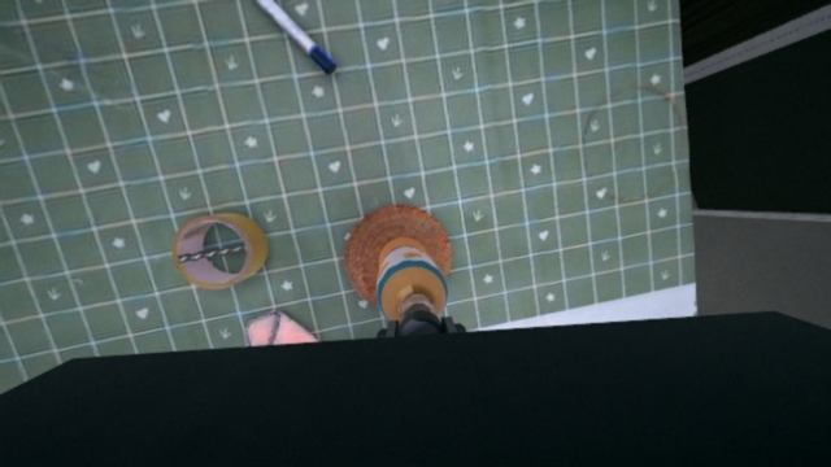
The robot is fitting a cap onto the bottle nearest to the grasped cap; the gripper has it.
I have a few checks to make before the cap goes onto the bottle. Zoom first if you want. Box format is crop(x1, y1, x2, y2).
crop(360, 270, 490, 400)
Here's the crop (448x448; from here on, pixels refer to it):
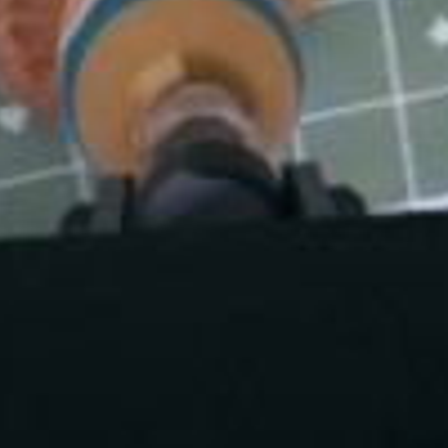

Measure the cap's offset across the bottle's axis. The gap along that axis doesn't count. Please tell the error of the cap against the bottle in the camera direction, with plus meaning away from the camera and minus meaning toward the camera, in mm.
+6 mm

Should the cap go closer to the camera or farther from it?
Closer

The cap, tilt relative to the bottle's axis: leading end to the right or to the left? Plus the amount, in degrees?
4° right
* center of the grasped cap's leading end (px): [210, 204]
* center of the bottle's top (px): [203, 164]
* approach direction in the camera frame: [-0.10, -0.12, 0.99]
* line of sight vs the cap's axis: 27°
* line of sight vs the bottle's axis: 24°
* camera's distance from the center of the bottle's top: 21.1 cm
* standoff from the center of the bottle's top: 5 mm
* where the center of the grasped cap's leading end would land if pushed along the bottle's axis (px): [207, 193]
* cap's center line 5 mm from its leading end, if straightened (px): [213, 215]
